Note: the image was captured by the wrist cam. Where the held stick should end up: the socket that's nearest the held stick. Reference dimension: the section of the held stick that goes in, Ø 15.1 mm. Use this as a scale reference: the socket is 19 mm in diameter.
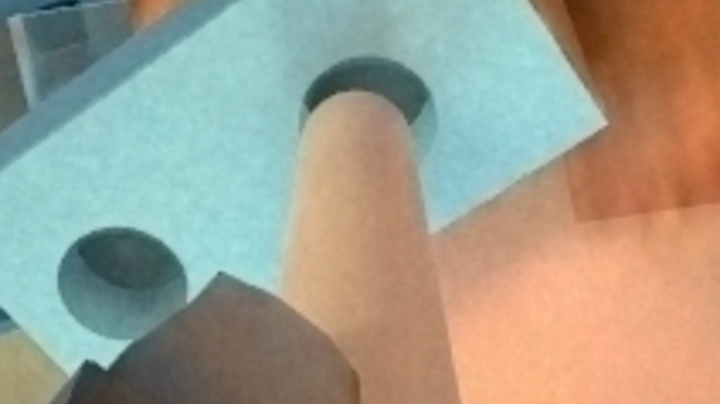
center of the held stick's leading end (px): [356, 145]
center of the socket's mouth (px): [368, 123]
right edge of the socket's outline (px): [438, 118]
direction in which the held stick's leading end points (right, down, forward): [0.00, -0.37, 0.93]
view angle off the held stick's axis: 14 degrees
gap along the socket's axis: 3.1 mm
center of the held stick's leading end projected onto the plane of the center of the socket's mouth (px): [356, 136]
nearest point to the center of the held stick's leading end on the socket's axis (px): [368, 132]
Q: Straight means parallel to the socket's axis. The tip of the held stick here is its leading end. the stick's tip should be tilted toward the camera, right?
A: yes
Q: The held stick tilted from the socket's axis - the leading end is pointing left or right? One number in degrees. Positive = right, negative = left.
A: 0
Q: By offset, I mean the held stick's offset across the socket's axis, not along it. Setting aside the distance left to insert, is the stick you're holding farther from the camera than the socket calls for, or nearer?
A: Farther
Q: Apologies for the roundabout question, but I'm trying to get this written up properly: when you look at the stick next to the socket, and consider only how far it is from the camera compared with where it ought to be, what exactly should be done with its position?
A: Move it closer to the camera
